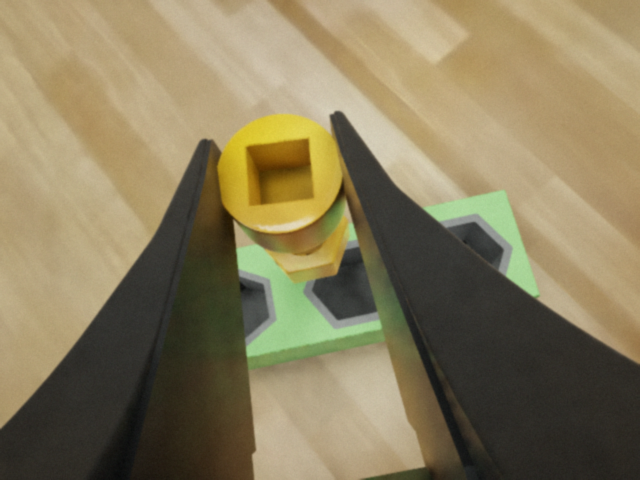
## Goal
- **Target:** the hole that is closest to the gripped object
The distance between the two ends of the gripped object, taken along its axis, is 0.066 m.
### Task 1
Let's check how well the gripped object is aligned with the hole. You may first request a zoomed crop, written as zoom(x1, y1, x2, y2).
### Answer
zoom(250, 110, 500, 360)
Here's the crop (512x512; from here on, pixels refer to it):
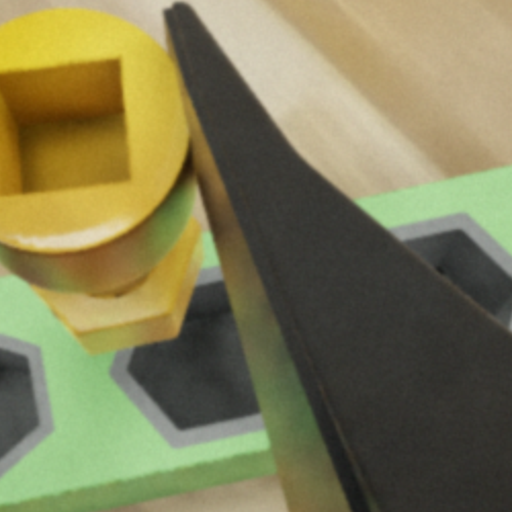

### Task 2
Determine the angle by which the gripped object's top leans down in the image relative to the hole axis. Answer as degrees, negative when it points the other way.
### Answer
+2

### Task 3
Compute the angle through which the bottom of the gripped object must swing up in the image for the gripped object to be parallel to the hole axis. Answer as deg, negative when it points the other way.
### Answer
-2

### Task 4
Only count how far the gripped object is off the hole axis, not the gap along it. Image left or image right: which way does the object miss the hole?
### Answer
Image left

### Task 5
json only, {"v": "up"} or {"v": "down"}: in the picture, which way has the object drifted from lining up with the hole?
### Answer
{"v": "up"}

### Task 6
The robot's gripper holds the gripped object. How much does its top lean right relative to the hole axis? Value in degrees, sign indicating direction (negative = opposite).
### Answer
+1
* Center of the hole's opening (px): (205, 353)
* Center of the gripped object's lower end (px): (119, 275)
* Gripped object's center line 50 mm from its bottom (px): (79, 175)
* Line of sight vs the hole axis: 13°
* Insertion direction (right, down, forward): [0.09, 0.29, 0.95]
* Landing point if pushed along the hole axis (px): (137, 321)
